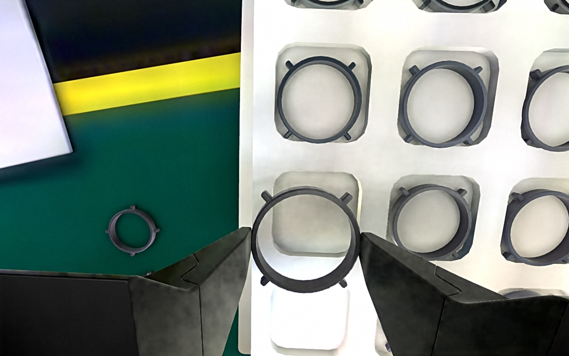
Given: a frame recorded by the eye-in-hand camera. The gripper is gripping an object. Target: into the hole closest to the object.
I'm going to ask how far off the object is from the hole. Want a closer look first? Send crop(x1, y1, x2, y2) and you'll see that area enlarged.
crop(220, 100, 440, 320)
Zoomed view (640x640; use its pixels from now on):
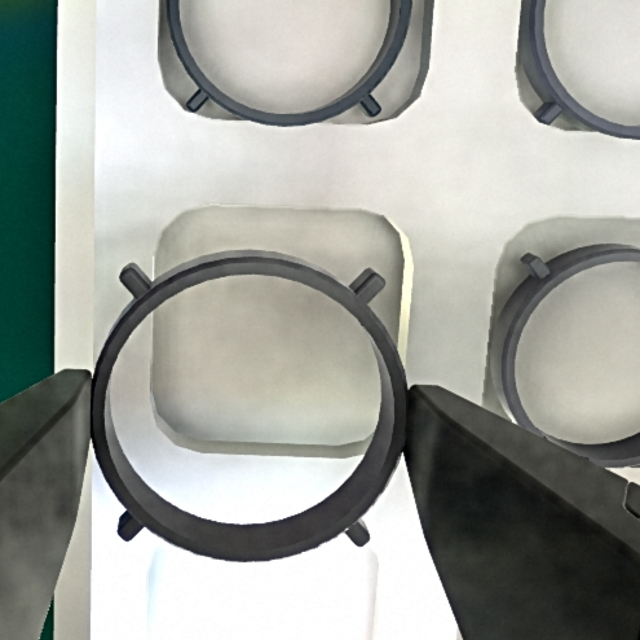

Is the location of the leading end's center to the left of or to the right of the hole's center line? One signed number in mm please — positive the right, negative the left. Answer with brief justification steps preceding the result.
Leading end at [245, 397], hole at [278, 334]
Gap along the axis ≈ 37.5 mm
Pushed straight in, it lands at [232, 327]
Its miss has a component of 42.9 px to the left
Scale that way ≈ 4.94 px/mm
Offset = 42.9 / 4.94 = 8.7 mm
Final answer: -8.7

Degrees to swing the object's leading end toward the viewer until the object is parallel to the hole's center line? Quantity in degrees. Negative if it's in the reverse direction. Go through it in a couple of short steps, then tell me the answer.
If it were straight, the object would be seen about 22° from end-on
It's seen about 22° from end-on
Its rear end leans 22 - 22 = 0°
Final answer: 0

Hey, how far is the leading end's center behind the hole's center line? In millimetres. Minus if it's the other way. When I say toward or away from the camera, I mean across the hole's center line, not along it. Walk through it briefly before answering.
Leading end at [245, 397], hole at [278, 334]
Gap along the axis ≈ 37.5 mm
Pushed straight in, it lands at [232, 327]
Its miss has a component of 18.8 px toward the viewer
Scale that way ≈ 4.78 px/mm
Offset = 18.8 / 4.78 = 3.9 mm
Final answer: -3.9
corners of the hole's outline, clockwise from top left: [153, 200], [418, 209], [398, 461], [146, 452]
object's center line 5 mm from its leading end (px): [247, 410]
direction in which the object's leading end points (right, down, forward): [0.00, -0.14, 0.99]
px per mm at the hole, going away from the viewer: 4.8
